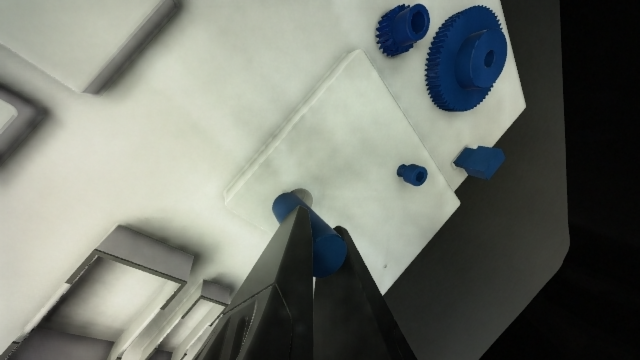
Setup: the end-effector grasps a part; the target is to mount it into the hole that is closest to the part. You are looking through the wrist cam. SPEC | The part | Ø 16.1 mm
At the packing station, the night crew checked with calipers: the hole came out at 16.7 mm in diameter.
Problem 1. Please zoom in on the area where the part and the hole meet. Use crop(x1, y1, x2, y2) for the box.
crop(220, 140, 350, 270)
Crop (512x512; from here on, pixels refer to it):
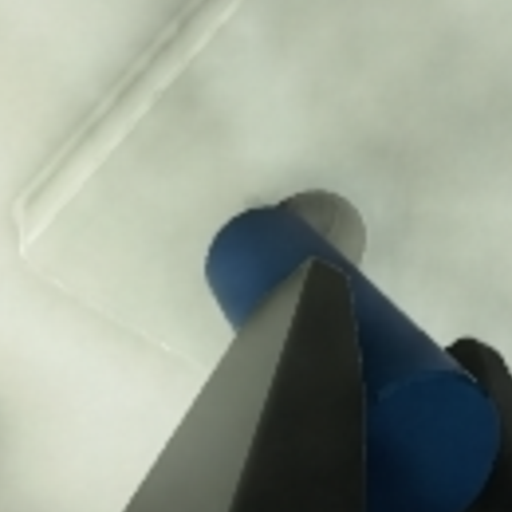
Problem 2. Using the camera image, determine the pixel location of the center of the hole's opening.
[311, 246]
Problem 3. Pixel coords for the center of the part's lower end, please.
[263, 261]
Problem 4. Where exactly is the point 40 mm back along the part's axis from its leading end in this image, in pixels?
[378, 406]
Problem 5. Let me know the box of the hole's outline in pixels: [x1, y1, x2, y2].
[253, 191, 366, 299]
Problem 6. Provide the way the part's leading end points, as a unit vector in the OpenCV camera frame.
[-0.41, -0.23, 0.88]
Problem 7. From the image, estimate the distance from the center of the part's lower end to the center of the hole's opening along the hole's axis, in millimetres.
2.8 mm
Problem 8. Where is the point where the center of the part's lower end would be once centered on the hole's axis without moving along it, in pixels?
[316, 254]
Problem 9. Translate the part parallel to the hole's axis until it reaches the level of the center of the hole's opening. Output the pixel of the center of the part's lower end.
[258, 252]
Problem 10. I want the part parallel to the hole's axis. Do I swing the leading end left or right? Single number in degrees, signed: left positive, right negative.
-3
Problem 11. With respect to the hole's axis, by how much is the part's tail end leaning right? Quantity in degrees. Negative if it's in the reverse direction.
3
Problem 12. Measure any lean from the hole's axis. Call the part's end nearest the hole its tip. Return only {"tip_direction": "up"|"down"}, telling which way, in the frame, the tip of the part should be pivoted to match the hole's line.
{"tip_direction": "up"}
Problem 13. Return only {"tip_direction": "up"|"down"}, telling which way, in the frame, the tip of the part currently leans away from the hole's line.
{"tip_direction": "down"}
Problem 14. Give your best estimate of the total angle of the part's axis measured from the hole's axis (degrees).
5°
